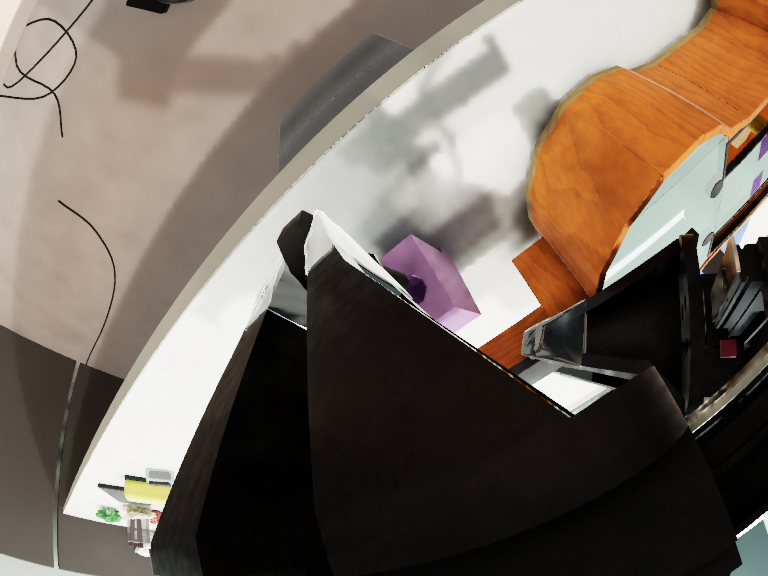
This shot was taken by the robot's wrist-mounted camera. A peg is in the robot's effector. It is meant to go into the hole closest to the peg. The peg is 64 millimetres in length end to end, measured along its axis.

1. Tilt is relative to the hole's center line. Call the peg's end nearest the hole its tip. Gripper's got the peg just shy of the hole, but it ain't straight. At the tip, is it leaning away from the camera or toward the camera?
Away

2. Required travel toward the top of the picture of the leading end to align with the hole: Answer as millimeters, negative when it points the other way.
-2

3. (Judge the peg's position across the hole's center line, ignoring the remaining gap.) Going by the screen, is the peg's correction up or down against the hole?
The correction is down on the screen.

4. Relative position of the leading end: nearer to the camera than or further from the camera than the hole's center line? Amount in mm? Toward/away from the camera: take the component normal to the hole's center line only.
further, 3 mm

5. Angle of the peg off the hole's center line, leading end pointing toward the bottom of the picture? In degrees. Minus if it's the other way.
0

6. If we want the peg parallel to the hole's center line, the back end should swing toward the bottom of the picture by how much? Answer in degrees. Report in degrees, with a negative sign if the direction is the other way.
0
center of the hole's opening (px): (411, 291)
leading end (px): (403, 283)
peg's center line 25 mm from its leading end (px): (373, 273)
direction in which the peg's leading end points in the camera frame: [0.45, 0.12, 0.89]
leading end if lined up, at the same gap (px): (408, 290)
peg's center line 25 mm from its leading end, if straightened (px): (366, 271)
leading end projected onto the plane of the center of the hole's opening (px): (406, 284)
